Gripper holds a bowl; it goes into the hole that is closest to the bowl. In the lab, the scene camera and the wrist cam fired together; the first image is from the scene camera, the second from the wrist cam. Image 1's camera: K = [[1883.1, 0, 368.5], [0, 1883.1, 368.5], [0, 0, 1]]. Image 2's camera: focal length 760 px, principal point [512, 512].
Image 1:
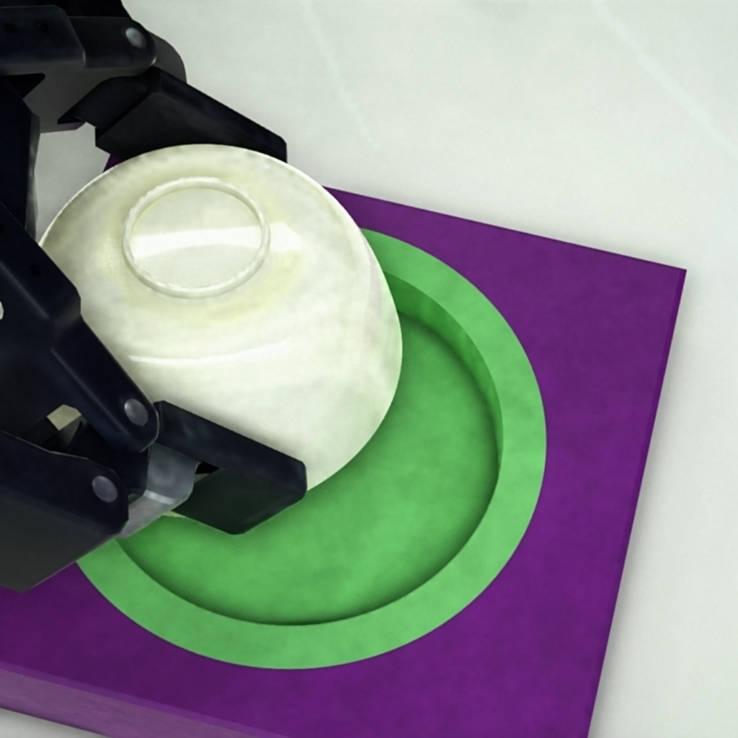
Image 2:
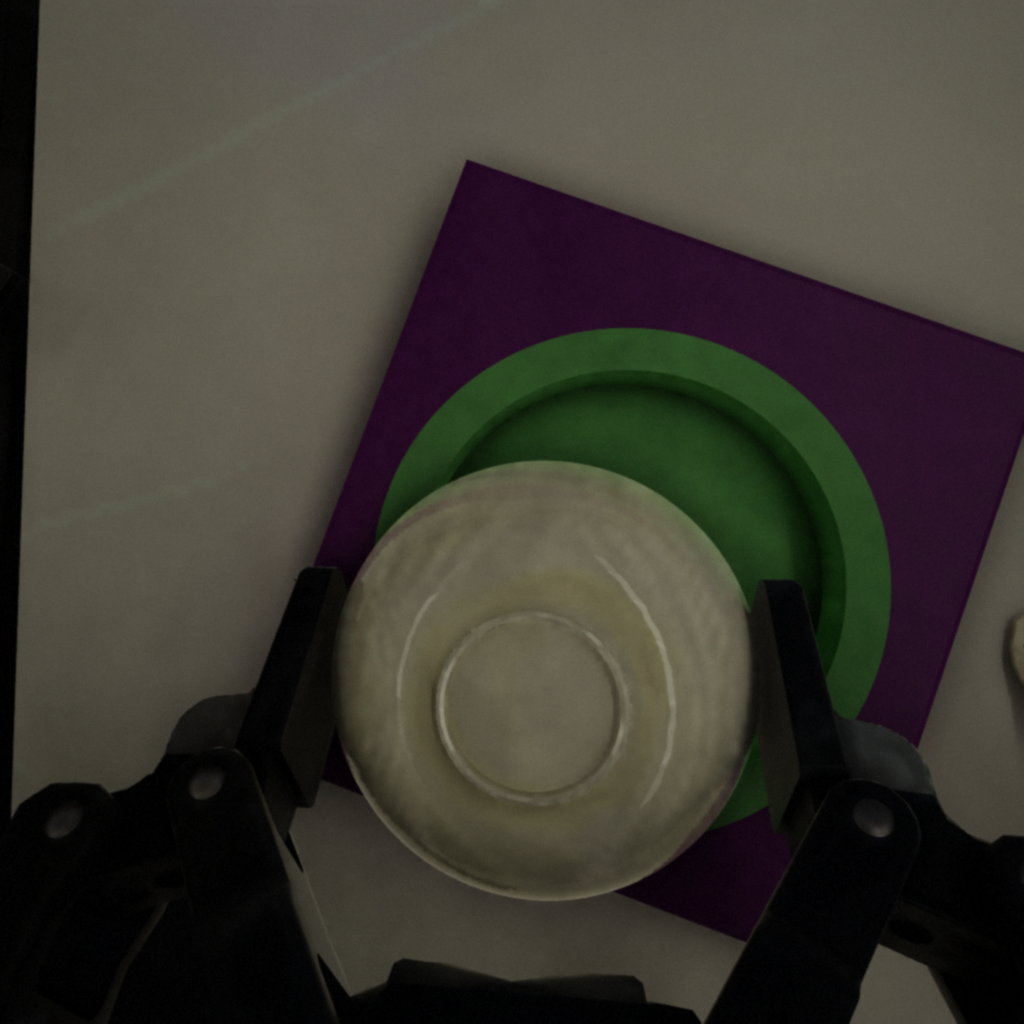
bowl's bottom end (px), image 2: [543, 668]
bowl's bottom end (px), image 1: [206, 347]
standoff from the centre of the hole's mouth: 6 mm
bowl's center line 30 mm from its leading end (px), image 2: [534, 695]
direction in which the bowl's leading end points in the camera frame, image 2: [0.09, 0.06, 0.99]
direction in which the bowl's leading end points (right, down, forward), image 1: [-0.03, 0.57, 0.82]
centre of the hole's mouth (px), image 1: [294, 429]
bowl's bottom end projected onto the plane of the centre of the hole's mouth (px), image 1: [207, 361]
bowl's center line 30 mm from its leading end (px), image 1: [200, 257]
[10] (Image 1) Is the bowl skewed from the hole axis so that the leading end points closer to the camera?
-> yes
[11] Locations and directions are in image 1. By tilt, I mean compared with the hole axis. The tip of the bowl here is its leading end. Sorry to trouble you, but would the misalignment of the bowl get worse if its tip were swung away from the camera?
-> No
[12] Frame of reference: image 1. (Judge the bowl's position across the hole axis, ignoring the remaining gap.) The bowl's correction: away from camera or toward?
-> Toward the camera.
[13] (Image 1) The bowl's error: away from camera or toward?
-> Away from the camera.
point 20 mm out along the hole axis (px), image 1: [293, 379]
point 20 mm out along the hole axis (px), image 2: [644, 584]
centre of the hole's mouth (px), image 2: [629, 580]
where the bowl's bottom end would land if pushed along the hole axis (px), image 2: [543, 663]
